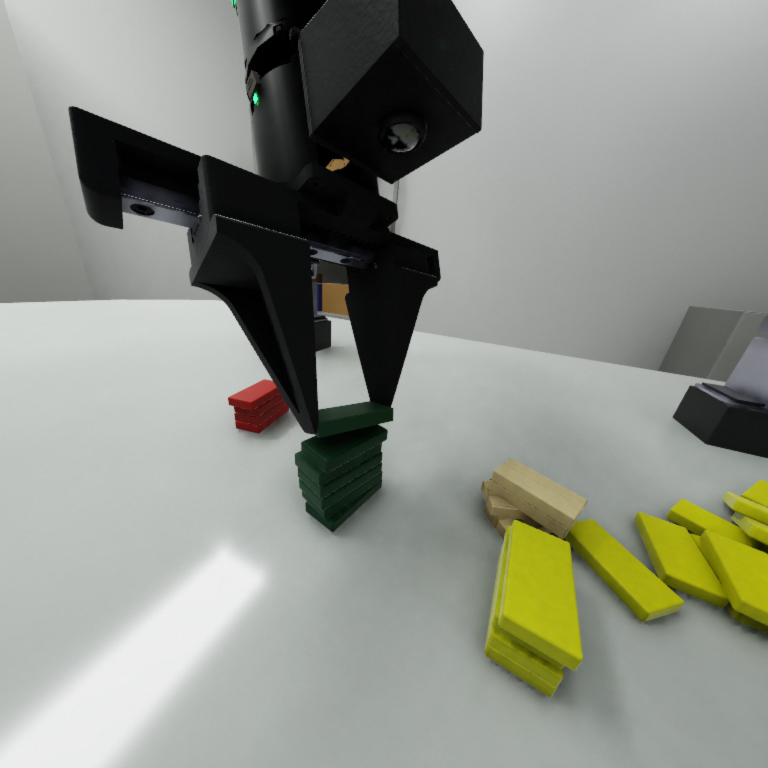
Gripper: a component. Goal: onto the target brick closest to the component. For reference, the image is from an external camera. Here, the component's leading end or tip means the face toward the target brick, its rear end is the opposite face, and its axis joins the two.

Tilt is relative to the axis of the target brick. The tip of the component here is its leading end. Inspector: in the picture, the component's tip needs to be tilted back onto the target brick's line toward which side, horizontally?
Left

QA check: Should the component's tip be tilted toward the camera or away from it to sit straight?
The tip should be tilted 13° away from the camera.

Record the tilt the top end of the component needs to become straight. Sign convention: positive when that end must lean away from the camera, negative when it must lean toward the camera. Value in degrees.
-13°
